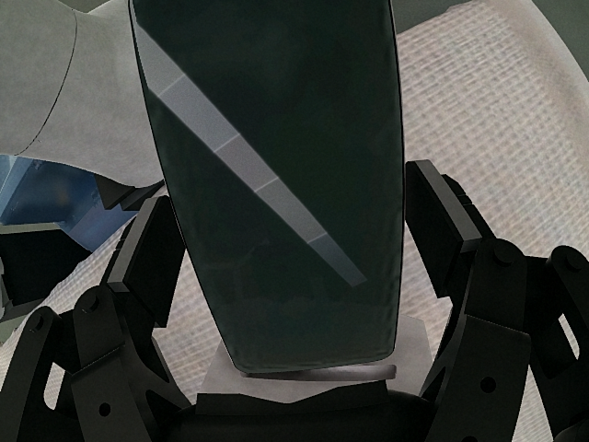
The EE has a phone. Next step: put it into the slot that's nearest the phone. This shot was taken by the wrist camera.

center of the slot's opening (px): (315, 373)
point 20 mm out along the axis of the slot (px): (311, 348)
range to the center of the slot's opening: 15.2 cm
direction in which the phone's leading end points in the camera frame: [0.14, 0.89, 0.44]
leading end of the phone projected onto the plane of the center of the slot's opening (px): (315, 369)
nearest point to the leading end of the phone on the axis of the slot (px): (315, 369)

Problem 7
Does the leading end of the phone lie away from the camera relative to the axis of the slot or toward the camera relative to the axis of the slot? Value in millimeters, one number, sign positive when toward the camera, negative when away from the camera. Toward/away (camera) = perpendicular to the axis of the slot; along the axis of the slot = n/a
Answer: -2.9

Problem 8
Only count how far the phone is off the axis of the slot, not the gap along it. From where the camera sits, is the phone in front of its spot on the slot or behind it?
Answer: behind

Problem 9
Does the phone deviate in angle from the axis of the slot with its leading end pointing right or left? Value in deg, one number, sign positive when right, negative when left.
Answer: -0.9

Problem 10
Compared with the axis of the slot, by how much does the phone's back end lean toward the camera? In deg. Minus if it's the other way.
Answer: 0.0

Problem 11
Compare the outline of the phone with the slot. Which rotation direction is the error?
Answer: Counterclockwise
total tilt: 0.9°
